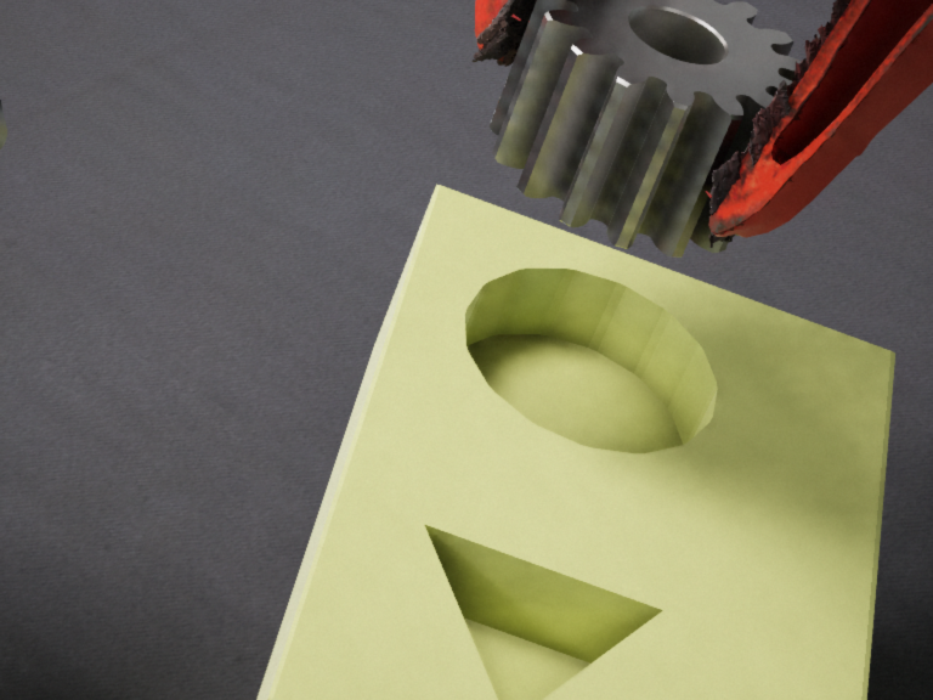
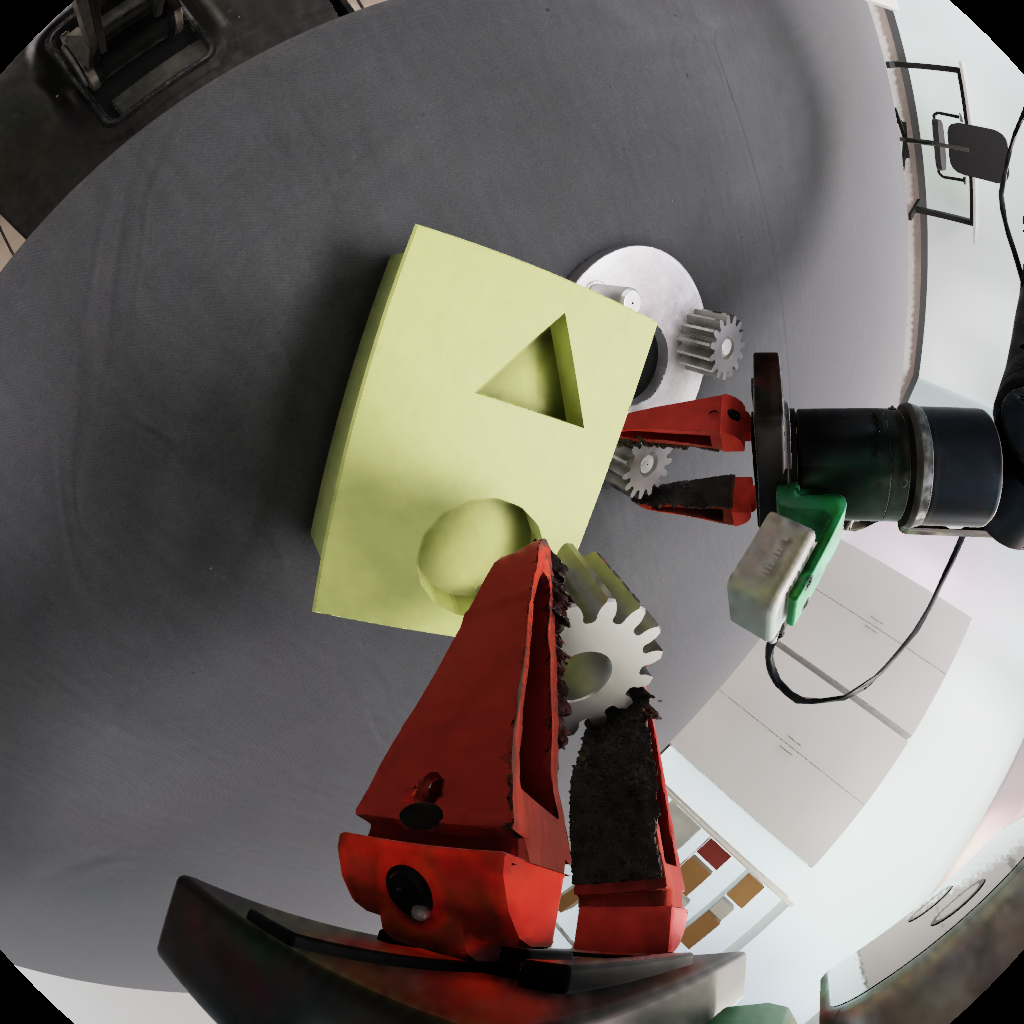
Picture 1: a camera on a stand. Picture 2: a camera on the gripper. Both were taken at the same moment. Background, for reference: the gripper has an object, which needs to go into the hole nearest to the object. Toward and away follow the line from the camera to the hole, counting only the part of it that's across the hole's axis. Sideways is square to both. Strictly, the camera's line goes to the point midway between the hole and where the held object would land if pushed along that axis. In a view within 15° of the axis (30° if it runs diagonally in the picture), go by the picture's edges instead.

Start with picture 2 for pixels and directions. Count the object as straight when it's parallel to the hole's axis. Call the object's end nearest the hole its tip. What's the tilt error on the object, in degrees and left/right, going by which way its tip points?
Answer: 3° right
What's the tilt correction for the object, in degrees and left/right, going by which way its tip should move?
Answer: 3° left
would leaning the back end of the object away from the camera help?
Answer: no
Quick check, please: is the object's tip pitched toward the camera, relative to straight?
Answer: Yes
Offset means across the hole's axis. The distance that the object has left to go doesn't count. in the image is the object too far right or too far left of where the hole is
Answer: too far right
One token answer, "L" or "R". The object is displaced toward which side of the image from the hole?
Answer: R
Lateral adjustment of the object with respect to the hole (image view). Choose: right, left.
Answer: Left
